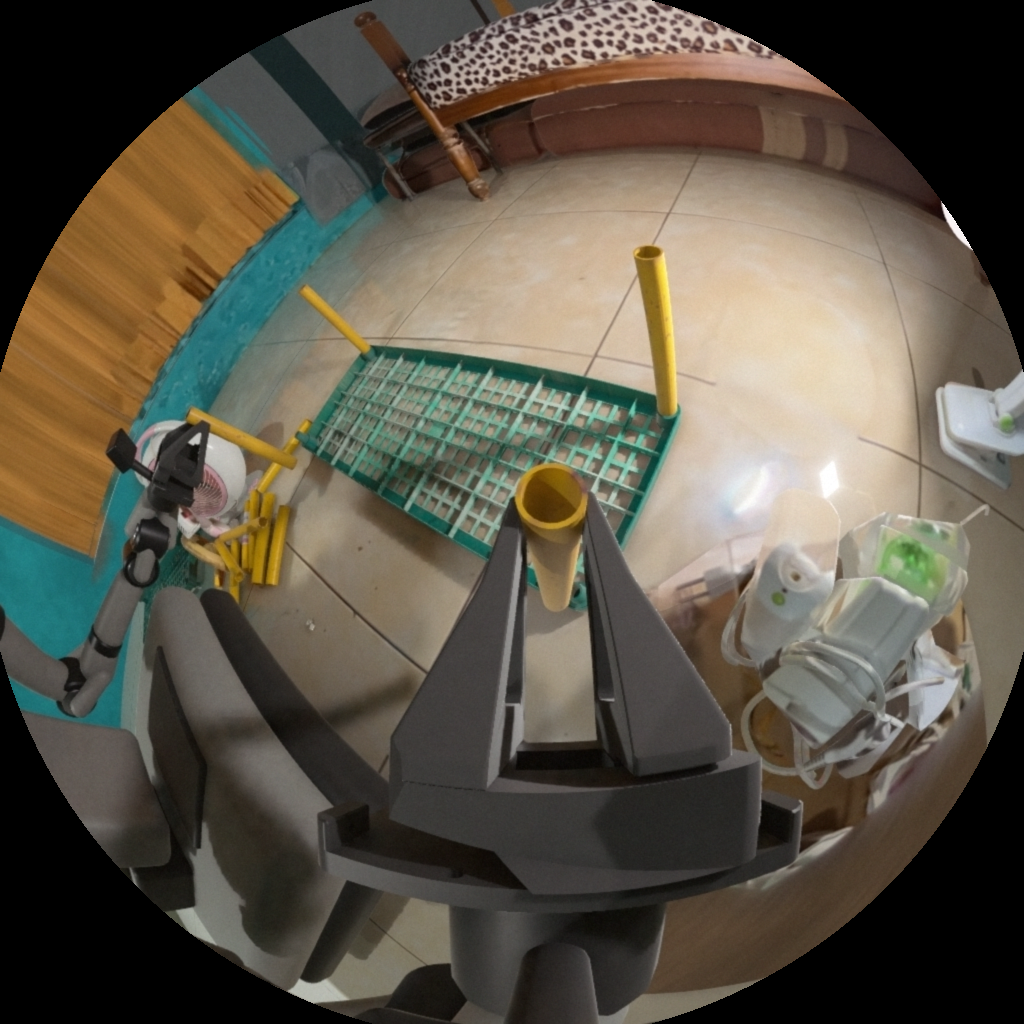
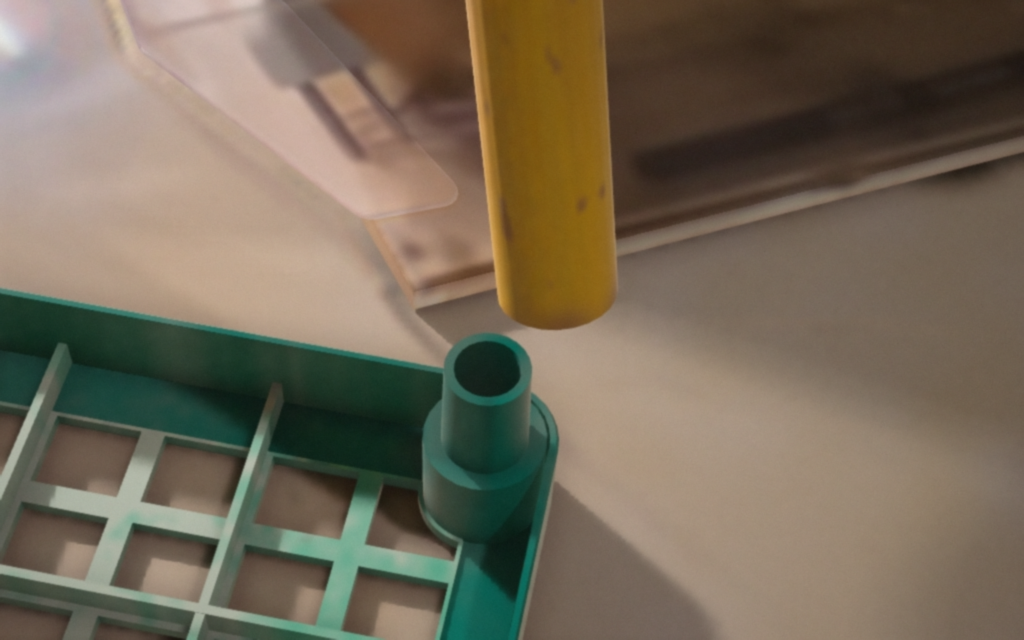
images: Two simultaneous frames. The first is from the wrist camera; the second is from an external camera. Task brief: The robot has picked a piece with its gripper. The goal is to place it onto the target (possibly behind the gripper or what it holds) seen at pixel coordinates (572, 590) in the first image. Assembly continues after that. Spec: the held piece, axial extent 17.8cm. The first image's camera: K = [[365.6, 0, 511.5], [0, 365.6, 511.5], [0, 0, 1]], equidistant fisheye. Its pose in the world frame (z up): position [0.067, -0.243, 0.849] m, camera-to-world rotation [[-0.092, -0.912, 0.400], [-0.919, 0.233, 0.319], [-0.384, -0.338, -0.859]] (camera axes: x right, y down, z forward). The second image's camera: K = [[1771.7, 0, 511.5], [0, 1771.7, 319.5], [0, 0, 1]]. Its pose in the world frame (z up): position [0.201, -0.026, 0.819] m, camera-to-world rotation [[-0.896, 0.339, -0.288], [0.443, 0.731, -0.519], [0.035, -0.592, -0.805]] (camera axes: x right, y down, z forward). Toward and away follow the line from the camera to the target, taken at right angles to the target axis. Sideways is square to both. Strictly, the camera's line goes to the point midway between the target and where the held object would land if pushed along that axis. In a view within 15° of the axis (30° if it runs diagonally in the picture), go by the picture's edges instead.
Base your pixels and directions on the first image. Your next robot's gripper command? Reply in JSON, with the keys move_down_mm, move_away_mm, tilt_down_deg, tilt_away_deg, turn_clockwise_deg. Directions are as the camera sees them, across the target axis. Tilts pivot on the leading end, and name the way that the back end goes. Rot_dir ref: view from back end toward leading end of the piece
{"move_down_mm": -11.1, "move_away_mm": -1.1, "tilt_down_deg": 9, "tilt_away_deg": 13, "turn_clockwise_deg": 0}
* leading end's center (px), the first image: x=556, y=598
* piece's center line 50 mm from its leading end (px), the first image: x=555, y=585
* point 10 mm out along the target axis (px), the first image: x=569, y=589
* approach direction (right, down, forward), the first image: [0.38, 0.34, 0.86]
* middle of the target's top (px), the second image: x=487, y=368
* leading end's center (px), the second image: x=557, y=291
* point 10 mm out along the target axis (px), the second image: x=489, y=335
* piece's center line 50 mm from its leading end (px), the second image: x=535, y=21
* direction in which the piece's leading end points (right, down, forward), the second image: [0.08, 0.77, 0.63]
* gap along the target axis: 26.8 mm
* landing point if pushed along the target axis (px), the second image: x=549, y=384
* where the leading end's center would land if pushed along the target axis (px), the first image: x=565, y=602
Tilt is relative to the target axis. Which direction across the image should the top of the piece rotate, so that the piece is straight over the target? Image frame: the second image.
Right
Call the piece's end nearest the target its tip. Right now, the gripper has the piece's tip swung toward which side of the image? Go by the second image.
Right
